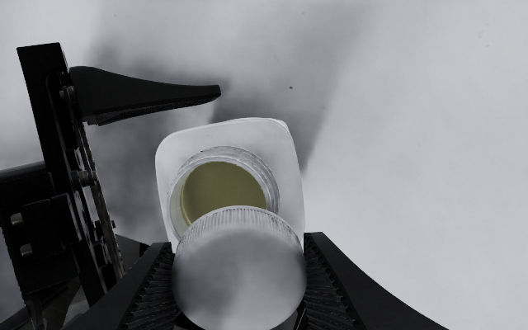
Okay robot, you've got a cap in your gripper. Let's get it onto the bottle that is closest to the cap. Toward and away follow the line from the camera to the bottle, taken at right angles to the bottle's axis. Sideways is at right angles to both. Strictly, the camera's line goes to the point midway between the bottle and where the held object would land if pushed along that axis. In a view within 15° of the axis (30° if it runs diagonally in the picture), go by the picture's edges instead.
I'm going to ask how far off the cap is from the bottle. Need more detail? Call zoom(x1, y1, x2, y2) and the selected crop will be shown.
zoom(90, 20, 400, 330)
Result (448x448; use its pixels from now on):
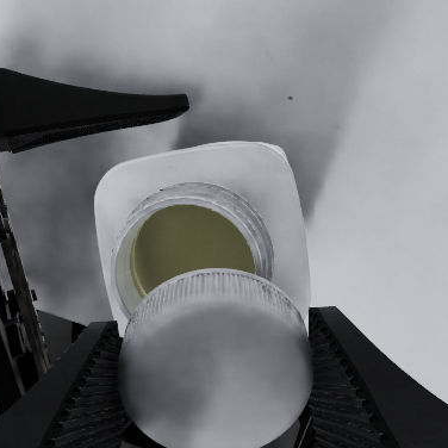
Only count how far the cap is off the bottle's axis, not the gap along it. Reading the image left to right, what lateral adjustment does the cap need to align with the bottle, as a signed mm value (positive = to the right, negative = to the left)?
-13.6 mm
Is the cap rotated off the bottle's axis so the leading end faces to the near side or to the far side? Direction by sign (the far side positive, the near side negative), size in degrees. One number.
-10
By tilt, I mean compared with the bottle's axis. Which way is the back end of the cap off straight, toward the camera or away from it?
Away from the camera, by 10°.
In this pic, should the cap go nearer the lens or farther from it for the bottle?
Nearer
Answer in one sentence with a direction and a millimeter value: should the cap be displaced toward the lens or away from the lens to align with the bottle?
It should be displaced 9.5 mm toward the lens.
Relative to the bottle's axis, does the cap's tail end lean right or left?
Right
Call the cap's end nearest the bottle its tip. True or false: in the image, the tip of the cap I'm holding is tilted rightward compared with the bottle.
False
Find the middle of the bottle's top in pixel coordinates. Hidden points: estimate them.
(185, 274)
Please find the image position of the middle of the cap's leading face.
(216, 350)
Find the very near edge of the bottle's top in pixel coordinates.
(218, 205)
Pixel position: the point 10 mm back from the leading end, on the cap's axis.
(217, 380)
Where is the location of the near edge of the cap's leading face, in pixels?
(259, 275)
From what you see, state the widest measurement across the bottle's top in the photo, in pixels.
155 px
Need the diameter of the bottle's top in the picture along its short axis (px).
149 px
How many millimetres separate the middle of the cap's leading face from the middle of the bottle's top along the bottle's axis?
8.9 mm
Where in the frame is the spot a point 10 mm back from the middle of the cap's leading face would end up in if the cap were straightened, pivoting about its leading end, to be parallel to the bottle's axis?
(210, 368)
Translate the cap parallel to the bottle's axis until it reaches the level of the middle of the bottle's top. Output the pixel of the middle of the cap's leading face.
(220, 336)
